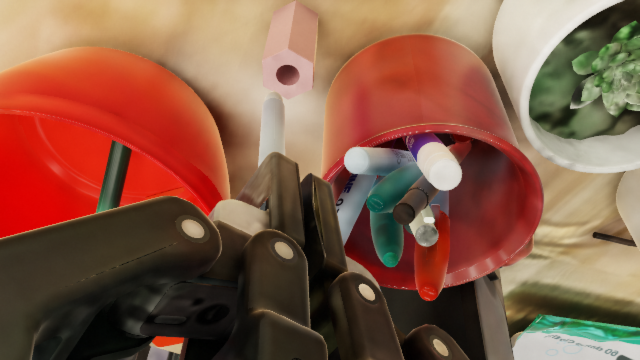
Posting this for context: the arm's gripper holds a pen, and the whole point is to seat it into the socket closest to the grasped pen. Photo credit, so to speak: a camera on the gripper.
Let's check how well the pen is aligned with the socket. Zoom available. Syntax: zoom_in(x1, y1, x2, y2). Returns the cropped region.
zoom_in(220, 40, 320, 140)
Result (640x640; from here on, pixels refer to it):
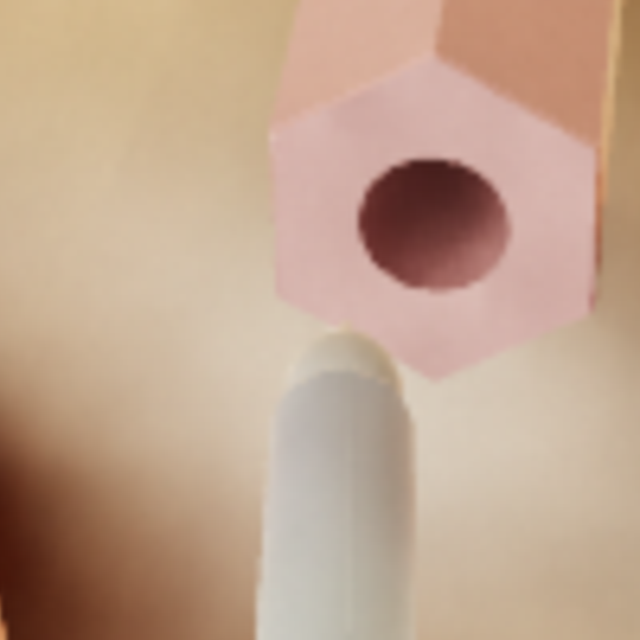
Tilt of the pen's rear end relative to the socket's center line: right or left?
right
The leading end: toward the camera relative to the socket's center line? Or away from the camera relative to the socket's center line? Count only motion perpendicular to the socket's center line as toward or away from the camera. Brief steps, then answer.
Leading end at x=345, y=325, socket at x=434, y=225
Gap along the axis ≈ 9.1 mm
Pushed straight in, it lands at x=360, y=246
Its miss has a component of 34.0 px away from the camera
Scale that way ≈ 14.22 px/mm
Offset = 34.0 / 14.22 = 2.4 mm
Final answer: away
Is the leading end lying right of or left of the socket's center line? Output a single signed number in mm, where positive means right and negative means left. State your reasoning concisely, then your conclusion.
Leading end at x=345, y=325, socket at x=434, y=225
Gap along the axis ≈ 9.1 mm
Pushed straight in, it lands at x=360, y=246
Its miss has a component of 68.8 px left
Scale that way ≈ 16.44 px/mm
Offset = 68.8 / 16.44 = 4.2 mm
Final answer: -4.2
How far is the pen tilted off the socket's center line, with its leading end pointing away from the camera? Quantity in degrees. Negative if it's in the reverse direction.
7
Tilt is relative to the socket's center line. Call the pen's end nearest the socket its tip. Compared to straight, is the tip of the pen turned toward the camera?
No
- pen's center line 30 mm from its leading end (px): x=338, y=574
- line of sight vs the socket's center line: 31°
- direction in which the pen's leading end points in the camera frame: [-0.06, -0.57, 0.82]
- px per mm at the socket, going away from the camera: 14.3
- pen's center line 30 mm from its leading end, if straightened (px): x=288, y=630
